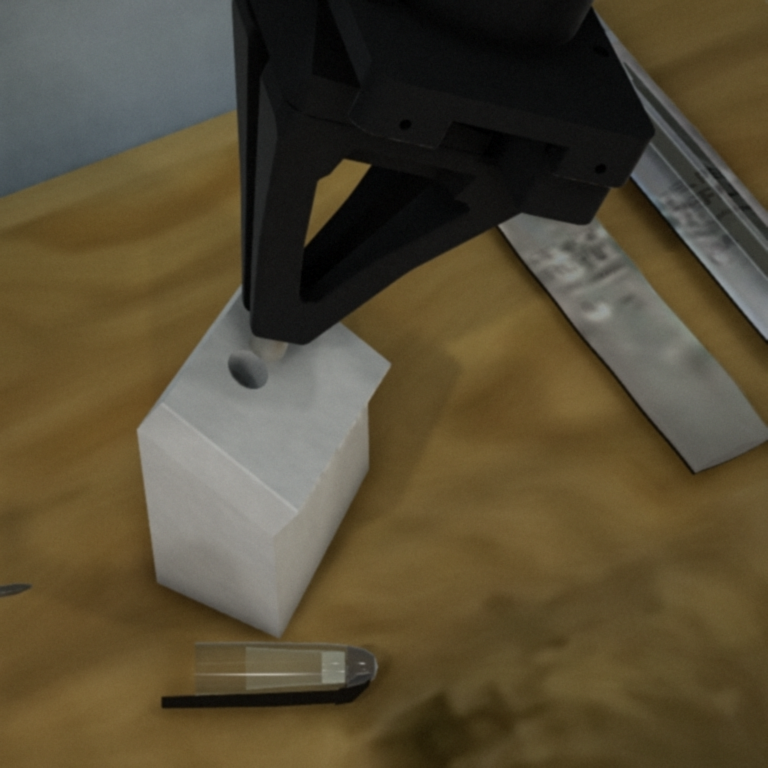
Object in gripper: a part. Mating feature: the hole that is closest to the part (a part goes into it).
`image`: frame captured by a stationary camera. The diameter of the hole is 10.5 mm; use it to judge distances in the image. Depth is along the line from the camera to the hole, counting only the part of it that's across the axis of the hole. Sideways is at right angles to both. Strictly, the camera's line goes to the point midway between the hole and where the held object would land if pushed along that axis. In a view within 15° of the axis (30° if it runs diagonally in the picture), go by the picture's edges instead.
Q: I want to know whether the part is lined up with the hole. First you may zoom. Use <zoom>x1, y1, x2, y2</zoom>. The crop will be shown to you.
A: <zoom>210, 300, 330, 420</zoom>
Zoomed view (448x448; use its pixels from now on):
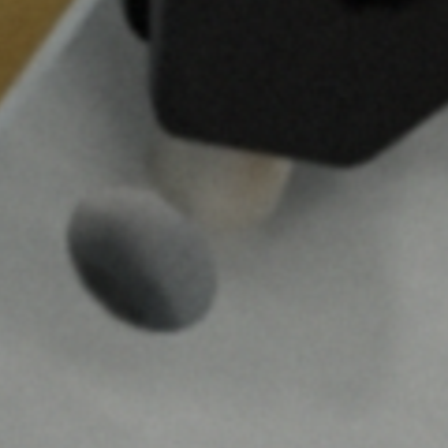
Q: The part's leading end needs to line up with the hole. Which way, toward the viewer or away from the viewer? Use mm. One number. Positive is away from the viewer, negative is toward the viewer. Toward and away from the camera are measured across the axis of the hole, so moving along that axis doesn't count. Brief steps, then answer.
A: Leading end at [208, 180], hole at [142, 258]
Gap along the axis ≈ 1.2 mm
Pushed straight in, it lands at [199, 190]
Its miss has a component of 89.0 px away from the viewer
Scale that way ≈ 11.65 px/mm
Offset = 89.0 / 11.65 = 7.6 mm
=> -7.6
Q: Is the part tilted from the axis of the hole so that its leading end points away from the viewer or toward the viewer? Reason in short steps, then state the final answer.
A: Leading end at [208, 180]
10 mm back along its center line: [270, 66]
If it were straight, that would be at [285, 99]
The difference has a component of 17.3 px away from the viewer
At about 11.53 px/mm, that's 17.3 / 11.53 = 1.5 mm
Its back end leans asin(1.5 / 10) = 9° that way, so its leading end points toward the viewer
=> toward
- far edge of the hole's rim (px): [184, 214]
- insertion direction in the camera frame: [-0.51, 0.49, 0.71]
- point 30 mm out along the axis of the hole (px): [378, 11]
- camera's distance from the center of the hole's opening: 61.4 cm
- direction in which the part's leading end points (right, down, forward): [-0.41, 0.70, 0.59]
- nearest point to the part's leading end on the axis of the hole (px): [151, 249]
